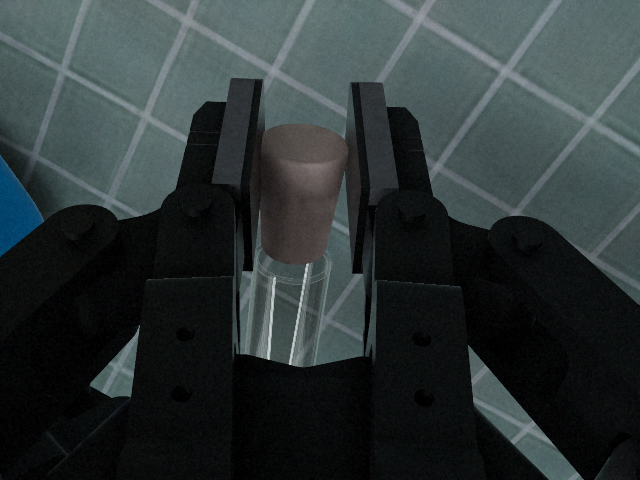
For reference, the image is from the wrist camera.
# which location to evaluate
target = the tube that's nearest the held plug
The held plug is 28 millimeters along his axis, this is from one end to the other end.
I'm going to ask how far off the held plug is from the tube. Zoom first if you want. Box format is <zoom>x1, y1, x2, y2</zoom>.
<zoom>210, 120, 420, 330</zoom>
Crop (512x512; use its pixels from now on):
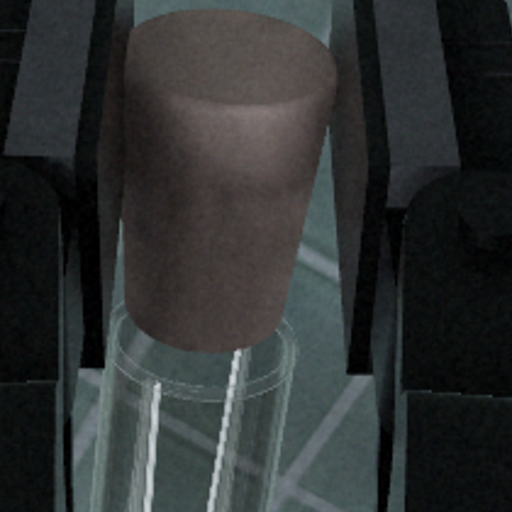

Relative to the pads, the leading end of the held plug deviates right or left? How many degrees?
4 degrees left

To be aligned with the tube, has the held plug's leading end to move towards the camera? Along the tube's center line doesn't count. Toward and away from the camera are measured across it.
no

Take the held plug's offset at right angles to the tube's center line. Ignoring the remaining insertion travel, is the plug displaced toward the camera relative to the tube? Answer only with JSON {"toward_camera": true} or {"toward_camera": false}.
{"toward_camera": true}

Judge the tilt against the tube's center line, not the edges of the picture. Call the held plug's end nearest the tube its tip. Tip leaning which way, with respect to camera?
Away from the camera.

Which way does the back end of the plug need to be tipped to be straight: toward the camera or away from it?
The back end needs to be tipped away from the camera.

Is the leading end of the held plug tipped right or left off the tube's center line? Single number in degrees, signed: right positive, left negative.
1
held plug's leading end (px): x=203, y=308
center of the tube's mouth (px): x=201, y=335
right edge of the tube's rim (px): x=286, y=346
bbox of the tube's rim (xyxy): [117, 290, 285, 384]
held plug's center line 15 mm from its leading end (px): x=217, y=176
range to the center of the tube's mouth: 17.1 cm
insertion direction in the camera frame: [-0.12, 0.84, 0.52]
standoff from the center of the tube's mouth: 0.0043 m
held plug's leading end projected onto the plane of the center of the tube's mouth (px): x=198, y=344
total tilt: 3 degrees
